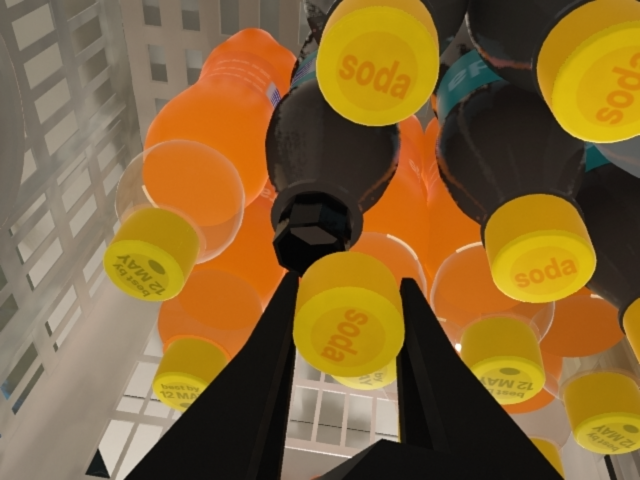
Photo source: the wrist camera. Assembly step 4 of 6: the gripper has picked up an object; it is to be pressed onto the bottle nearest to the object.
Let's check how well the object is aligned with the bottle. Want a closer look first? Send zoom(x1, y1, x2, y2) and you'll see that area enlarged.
zoom(210, 160, 490, 440)
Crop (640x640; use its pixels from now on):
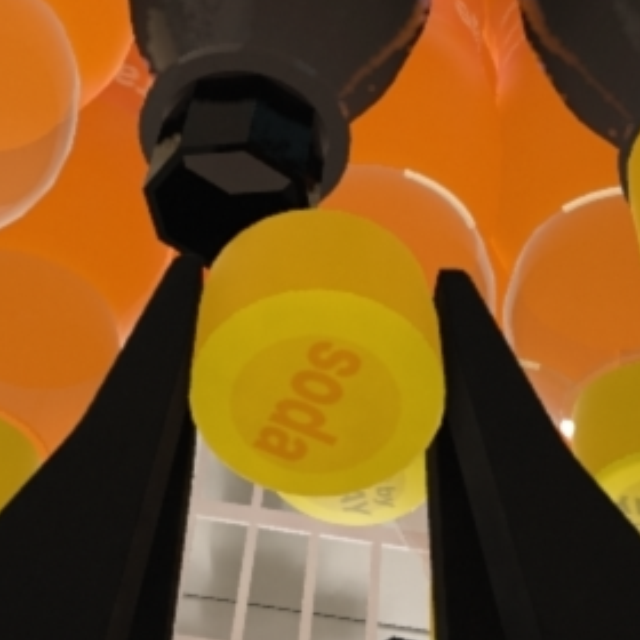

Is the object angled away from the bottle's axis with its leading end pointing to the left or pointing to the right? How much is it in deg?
3 deg left

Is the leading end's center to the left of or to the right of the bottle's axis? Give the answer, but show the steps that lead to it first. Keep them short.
Leading end at [315, 309], bottle at [228, 210]
Gap along the axis ≈ 15.2 mm
Pushed straight on, it lands at [325, 227]
Its miss has a component of 98.5 px to the right
Scale that way ≈ 7.66 px/mm
Offset = 98.5 / 7.66 = 12.9 mm
So: right

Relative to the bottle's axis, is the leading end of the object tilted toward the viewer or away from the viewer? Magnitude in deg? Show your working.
Leading end at [315, 309]
10 mm back along its center line: [316, 357]
If it were straight, that would be at [308, 371]
The difference has a component of 13.3 px toward the viewer
At about 5.97 px/mm, that's 13.3 / 5.97 = 2.2 mm
Its tail end leans asin(2.2 / 10) = 13° that way, so its leading end points away from the viewer
So: 13 deg away
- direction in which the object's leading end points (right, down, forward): [0.04, -0.45, 0.89]
